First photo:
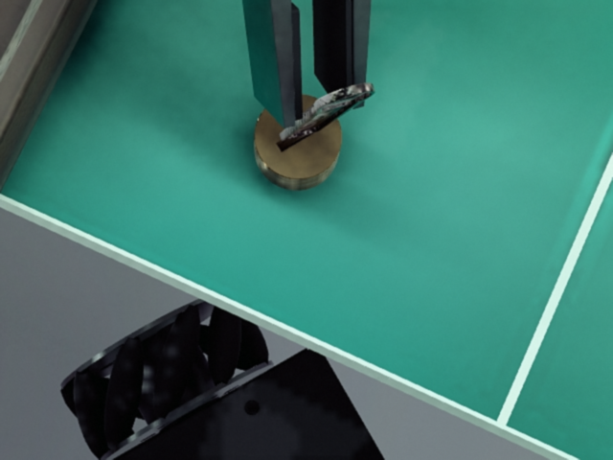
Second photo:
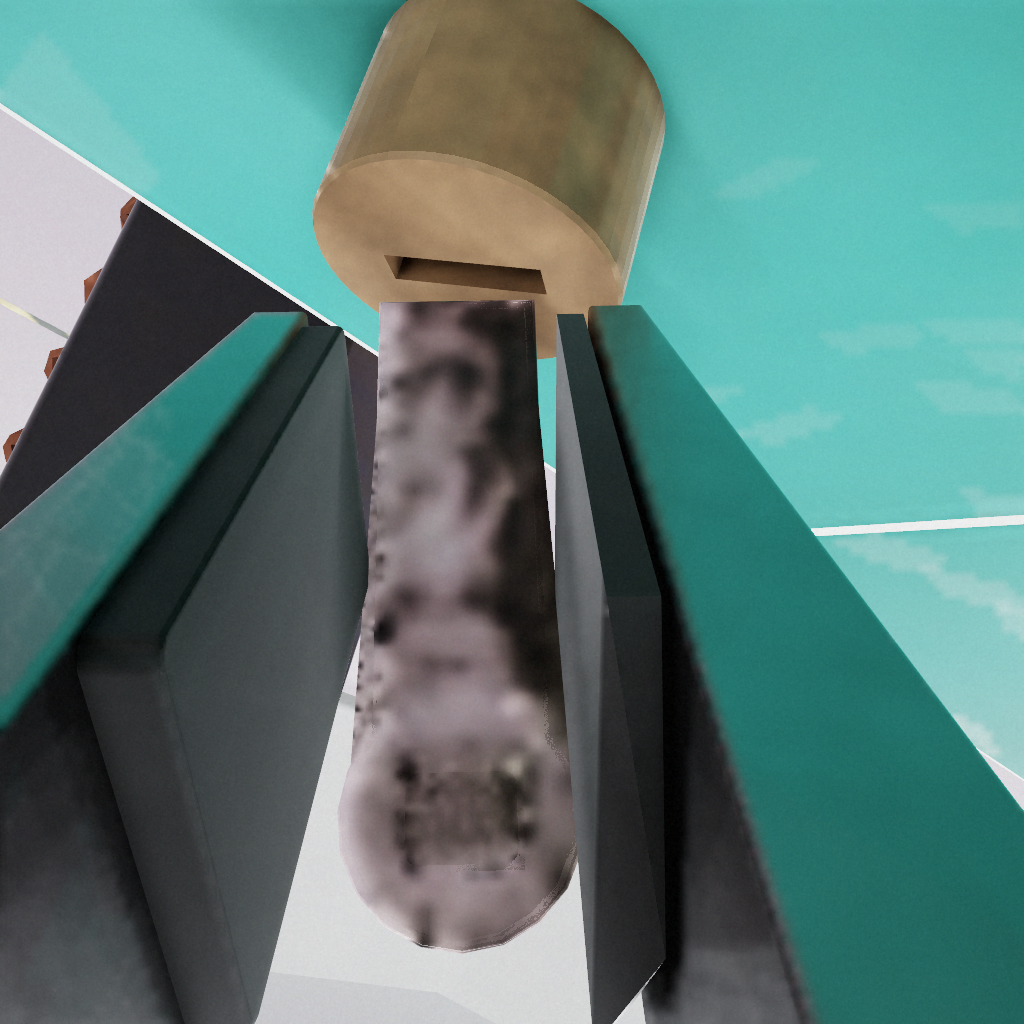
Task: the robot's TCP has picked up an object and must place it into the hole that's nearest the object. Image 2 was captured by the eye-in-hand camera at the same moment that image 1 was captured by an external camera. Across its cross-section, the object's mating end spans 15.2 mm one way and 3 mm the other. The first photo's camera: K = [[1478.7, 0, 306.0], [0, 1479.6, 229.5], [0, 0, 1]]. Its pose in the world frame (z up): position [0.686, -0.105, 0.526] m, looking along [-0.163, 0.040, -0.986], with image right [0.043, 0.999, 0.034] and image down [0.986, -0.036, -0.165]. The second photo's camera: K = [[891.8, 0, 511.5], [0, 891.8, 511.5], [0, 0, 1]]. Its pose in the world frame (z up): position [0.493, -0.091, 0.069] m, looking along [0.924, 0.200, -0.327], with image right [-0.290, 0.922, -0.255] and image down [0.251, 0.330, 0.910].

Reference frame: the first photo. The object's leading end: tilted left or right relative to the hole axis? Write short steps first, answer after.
Leading end at [299, 132]
50 mm back along its center line: [348, 94]
If it were straight, that would be at [303, 96]
The difference has a component of 45.0 px right
At about 3.16 px/mm, that's 45.0 / 3.16 = 14.2 mm
Its tail end leans asin(14.2 / 50) = 16° that way, so its leading end points left
=> left
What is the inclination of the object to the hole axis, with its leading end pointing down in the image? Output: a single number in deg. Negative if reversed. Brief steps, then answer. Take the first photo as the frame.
Leading end at [299, 132]
50 mm back along its center line: [348, 94]
If it were straight, that would be at [303, 96]
The difference has a component of 3.5 px up in the image
At about 3.08 px/mm, that's 3.5 / 3.08 = 1.1 mm
Its tail end leans asin(1.1 / 50) = 1° that way, so its leading end points down in the image
=> 1
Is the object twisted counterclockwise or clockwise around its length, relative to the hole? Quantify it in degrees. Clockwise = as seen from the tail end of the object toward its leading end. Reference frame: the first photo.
clockwise, 13 degrees
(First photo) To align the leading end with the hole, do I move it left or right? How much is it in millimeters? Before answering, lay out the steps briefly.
Leading end at [299, 132], hole at [298, 136]
Gap along the axis ≈ 3.8 mm
Pushed straight in, it lands at [299, 135]
Its miss has a component of 0.9 px right
Scale that way ≈ 2.85 px/mm
Offset = 0.9 / 2.85 = 0.3 mm
=> left, 0.3 mm
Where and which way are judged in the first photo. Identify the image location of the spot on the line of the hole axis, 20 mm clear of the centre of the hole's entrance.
[299, 122]
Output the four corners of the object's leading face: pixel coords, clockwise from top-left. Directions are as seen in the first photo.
[279, 133], [316, 123], [319, 131], [281, 141]
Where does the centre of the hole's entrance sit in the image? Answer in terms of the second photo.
[464, 274]
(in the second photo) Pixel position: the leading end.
[457, 306]
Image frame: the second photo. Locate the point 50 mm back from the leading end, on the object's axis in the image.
[461, 869]
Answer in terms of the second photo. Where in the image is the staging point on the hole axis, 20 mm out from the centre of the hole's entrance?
[404, 458]
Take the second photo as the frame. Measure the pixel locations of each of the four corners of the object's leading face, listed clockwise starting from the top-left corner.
[378, 300], [535, 297], [534, 313], [383, 315]
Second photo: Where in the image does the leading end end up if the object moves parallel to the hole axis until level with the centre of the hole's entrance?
[468, 273]
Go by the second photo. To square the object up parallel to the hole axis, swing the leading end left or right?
right
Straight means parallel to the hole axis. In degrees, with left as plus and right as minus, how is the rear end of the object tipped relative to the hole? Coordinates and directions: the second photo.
-17°
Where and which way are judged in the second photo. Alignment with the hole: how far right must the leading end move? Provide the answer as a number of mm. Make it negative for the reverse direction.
-0.3
